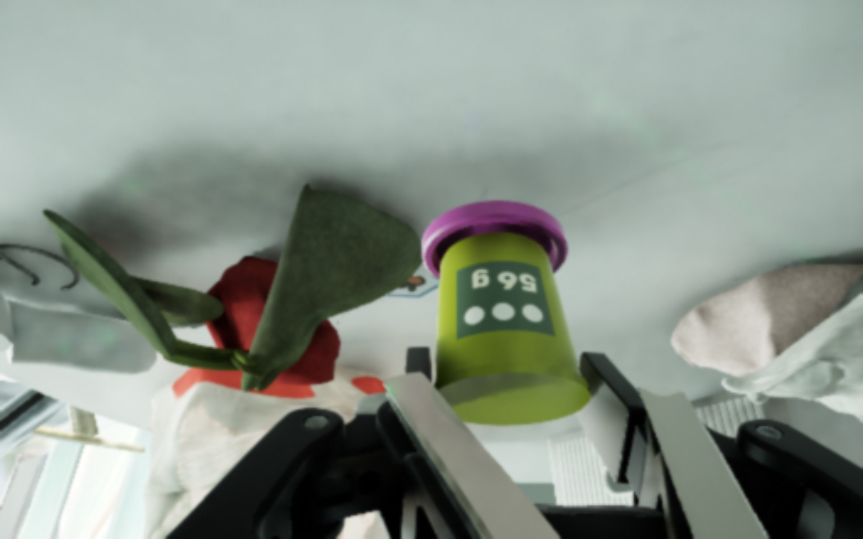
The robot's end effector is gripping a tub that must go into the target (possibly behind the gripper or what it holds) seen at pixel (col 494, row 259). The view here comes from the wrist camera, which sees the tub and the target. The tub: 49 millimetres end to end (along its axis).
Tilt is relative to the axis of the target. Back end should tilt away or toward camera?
away
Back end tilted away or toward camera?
toward
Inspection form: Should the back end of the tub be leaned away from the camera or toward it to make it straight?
The back end should be leaned 2° away from the camera.
